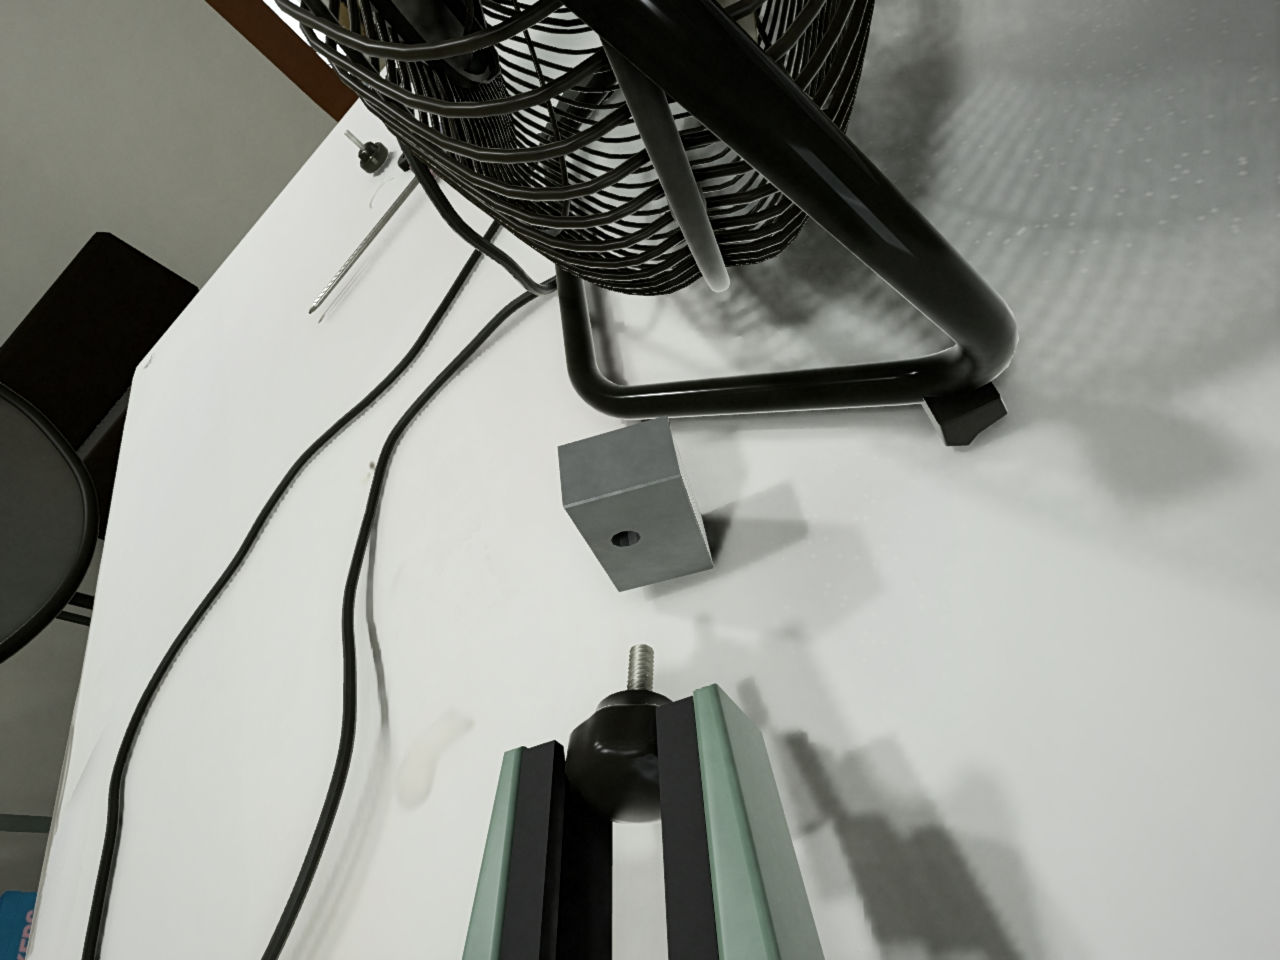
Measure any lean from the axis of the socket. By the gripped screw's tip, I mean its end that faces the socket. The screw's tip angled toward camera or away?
away
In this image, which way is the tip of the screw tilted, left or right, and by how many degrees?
Right, 9.1 degrees
